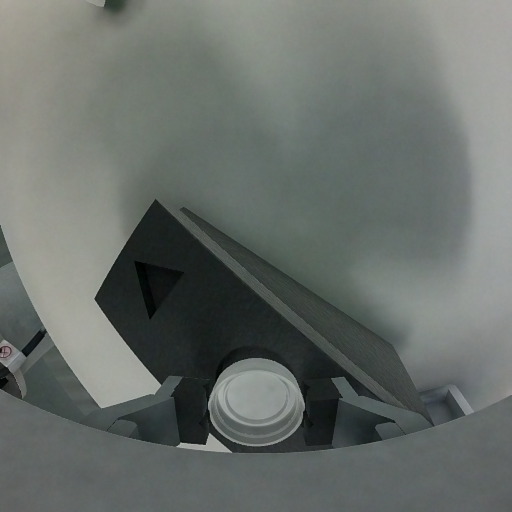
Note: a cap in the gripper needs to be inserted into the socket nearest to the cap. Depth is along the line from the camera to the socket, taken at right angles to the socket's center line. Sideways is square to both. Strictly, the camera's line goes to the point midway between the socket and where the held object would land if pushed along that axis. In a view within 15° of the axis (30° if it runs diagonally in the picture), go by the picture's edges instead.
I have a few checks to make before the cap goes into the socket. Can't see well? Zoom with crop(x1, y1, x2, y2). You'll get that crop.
crop(180, 290, 360, 470)
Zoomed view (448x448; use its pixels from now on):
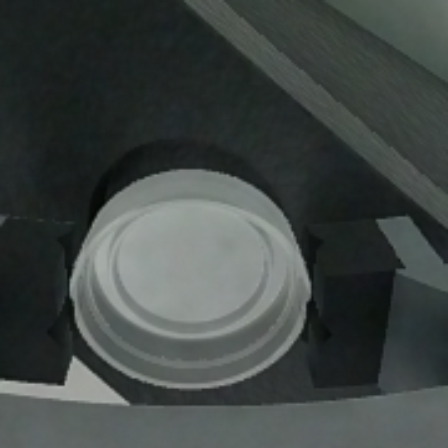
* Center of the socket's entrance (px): [185, 236]
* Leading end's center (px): [190, 260]
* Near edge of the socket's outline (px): [238, 155]
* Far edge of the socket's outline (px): [137, 305]
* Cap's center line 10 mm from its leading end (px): [190, 296]
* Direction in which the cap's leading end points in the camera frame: [0.01, 0.00, 1.00]
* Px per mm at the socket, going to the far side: 5.5
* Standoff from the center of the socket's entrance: 4.3 mm
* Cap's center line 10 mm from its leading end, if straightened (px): [171, 290]

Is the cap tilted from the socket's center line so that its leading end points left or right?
Left

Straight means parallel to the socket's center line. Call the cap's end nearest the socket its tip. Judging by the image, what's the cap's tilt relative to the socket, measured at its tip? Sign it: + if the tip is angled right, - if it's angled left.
-15°

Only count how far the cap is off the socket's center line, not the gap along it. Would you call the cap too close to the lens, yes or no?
No

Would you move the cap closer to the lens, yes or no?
Yes
